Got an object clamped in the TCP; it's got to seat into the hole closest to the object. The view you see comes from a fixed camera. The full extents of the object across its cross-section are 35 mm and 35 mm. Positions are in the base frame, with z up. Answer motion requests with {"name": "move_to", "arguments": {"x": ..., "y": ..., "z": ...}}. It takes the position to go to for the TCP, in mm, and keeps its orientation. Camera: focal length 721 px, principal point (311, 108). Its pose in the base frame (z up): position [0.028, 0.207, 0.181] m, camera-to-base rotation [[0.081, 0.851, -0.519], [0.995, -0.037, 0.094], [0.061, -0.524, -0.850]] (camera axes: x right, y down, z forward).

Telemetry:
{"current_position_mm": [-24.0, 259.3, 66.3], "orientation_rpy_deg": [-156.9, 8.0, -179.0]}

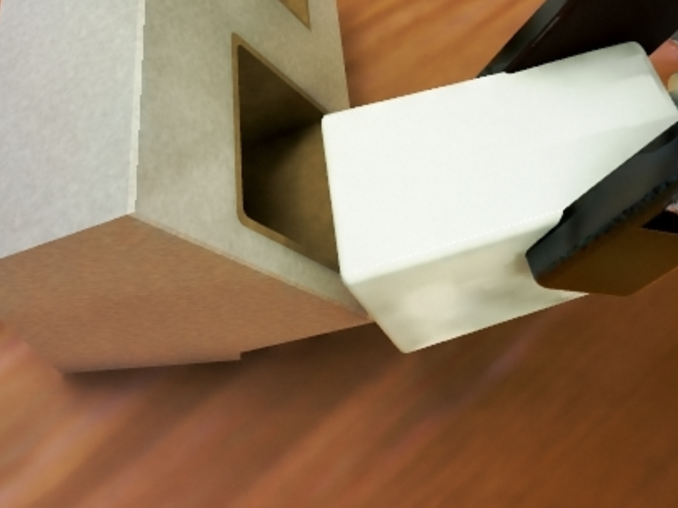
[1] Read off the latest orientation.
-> [-156.9, 8.0, -179.0]
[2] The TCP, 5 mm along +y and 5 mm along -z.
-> {"name": "move_to", "arguments": {"x": -24.0, "y": 264.3, "z": 61.3}}
